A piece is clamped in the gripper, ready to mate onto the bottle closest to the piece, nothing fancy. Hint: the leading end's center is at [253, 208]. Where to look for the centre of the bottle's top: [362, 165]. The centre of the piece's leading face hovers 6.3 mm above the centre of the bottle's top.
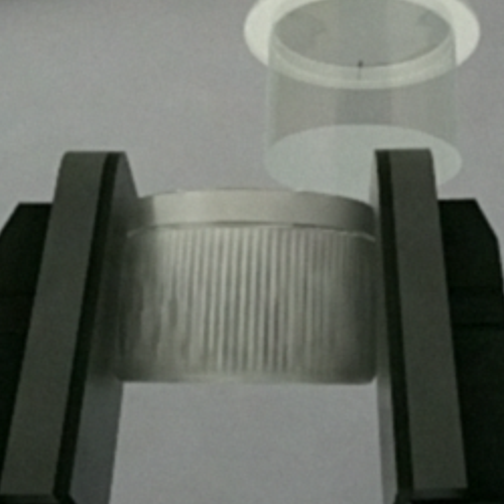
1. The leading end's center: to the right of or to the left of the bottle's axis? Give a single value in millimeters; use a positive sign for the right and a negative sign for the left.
-14

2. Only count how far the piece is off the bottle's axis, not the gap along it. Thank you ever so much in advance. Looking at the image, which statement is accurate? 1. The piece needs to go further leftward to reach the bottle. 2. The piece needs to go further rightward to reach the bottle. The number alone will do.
2
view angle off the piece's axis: 81 degrees
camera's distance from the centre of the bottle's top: 13.6 cm
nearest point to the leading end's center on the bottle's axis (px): [362, 213]

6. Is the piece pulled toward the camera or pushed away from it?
pulled
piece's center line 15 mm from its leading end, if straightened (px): [246, 337]

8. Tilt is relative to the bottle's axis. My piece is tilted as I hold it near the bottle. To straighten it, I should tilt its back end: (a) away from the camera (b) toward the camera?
b

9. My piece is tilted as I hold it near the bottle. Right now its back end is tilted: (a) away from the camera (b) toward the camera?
a
